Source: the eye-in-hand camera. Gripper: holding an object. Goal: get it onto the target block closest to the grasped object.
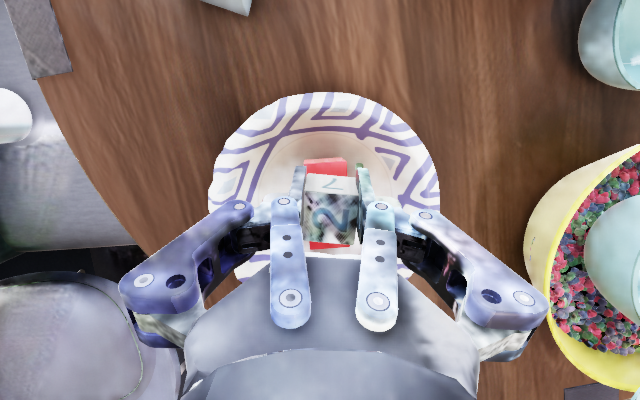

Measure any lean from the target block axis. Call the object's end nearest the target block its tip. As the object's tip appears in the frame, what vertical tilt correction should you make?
Tip tilted down
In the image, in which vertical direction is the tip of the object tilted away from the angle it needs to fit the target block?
Up
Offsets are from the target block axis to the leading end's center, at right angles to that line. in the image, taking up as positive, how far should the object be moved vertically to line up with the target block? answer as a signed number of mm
-8.7 mm
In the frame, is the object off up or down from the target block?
up
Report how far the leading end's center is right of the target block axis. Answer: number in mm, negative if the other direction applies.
0.4
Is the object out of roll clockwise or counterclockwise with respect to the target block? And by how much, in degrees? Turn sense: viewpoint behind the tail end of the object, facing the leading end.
8 degrees clockwise
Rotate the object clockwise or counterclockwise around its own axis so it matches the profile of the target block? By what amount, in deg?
8 degrees counterclockwise
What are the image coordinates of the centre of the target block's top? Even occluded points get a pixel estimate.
[327, 206]
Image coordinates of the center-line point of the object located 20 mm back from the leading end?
[329, 211]
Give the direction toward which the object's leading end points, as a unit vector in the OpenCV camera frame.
[0.03, -0.39, 0.92]
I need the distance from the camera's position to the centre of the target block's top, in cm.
21.3 cm
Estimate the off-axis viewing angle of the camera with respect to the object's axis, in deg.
23
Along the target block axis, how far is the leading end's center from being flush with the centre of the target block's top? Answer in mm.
Hard to tell when looking along the axis: probably 0 to 20 mm. A side view would settle it.
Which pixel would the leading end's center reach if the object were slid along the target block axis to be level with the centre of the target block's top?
[328, 193]
